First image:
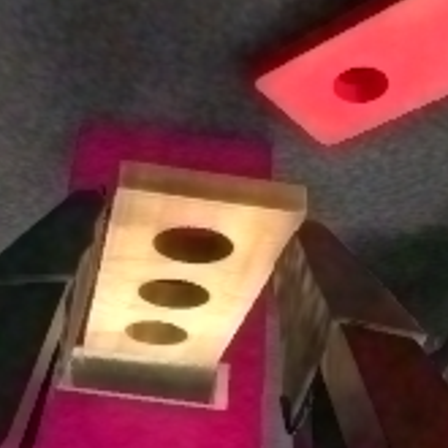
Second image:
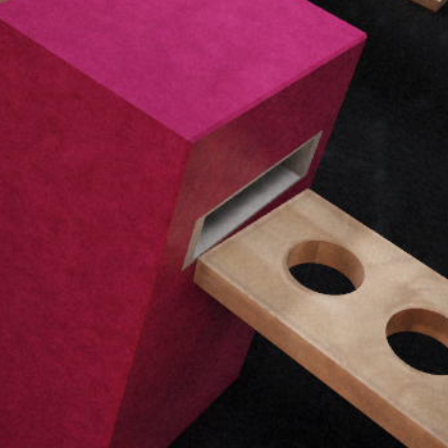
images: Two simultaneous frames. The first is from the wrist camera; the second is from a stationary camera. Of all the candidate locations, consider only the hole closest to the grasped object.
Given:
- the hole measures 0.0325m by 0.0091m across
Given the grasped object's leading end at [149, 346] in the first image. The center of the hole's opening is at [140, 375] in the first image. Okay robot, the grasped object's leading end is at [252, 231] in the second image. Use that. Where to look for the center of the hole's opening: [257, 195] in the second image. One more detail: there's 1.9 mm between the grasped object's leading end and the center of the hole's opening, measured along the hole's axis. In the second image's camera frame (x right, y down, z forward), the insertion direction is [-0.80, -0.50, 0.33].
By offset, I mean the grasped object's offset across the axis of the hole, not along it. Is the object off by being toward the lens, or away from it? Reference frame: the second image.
Away from the lens, 2.8 mm.
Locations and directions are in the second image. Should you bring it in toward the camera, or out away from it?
In toward the camera
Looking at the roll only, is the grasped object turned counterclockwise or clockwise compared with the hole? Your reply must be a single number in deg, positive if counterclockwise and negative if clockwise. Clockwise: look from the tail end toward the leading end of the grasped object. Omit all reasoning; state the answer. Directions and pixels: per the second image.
2
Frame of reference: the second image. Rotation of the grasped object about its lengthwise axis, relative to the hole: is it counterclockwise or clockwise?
Counterclockwise
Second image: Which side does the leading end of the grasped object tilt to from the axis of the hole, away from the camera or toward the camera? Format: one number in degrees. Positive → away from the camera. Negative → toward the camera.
8
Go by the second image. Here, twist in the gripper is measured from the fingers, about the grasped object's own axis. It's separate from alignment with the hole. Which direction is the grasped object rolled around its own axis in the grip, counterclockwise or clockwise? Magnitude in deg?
Counterclockwise, 1°
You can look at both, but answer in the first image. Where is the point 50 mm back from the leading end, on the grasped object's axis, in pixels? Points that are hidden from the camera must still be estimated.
[190, 243]
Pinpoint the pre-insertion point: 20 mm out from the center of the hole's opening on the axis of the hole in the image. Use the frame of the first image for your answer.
[142, 333]
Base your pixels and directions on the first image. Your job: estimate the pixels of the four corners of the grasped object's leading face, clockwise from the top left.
[85, 326], [215, 344], [214, 366], [82, 349]
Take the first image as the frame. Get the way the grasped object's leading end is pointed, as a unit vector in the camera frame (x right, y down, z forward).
[-0.12, 0.52, 0.85]
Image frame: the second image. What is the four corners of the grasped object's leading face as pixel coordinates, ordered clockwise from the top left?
[195, 256], [308, 187], [302, 210], [191, 280]
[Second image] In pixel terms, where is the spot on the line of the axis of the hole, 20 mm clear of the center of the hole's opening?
[359, 261]
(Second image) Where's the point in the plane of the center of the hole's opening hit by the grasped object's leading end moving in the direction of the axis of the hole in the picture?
[243, 225]
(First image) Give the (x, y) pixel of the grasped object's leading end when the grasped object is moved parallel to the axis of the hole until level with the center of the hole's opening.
[149, 350]
